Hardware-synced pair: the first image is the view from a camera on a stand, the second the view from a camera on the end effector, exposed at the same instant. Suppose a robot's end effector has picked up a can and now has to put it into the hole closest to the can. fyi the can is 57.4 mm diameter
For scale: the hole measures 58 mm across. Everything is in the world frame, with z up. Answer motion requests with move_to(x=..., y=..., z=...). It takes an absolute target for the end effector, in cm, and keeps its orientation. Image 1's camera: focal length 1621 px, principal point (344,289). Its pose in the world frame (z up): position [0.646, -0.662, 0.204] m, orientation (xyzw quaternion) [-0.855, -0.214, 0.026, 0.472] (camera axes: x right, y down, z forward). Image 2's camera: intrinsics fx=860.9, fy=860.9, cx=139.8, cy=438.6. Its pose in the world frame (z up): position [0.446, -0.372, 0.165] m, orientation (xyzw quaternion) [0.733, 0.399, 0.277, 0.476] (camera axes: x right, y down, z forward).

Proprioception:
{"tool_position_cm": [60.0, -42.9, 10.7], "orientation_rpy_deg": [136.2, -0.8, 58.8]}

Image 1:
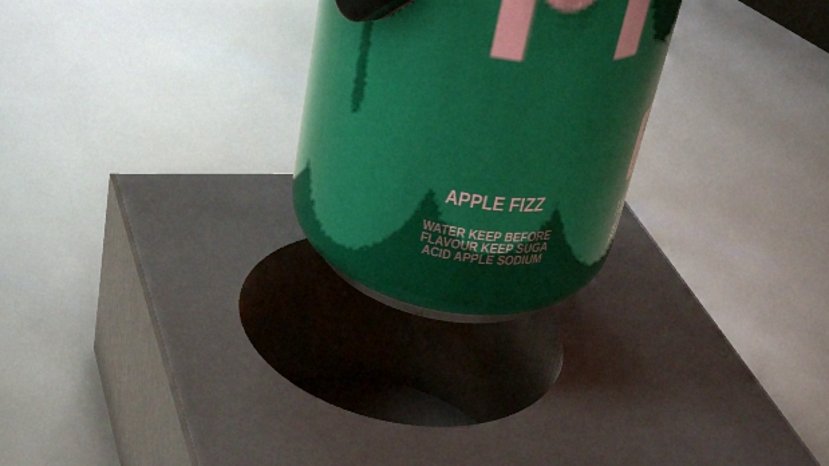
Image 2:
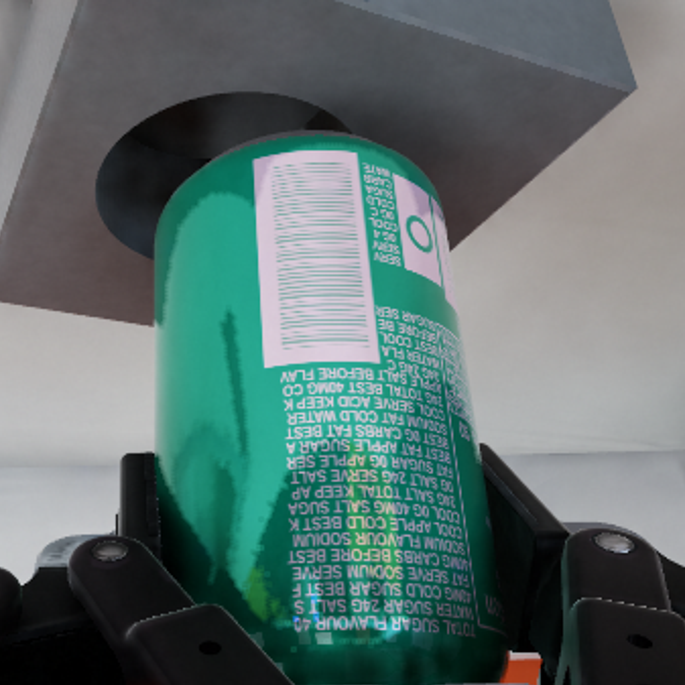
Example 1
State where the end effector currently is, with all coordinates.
[60.0, -42.9, 10.7]
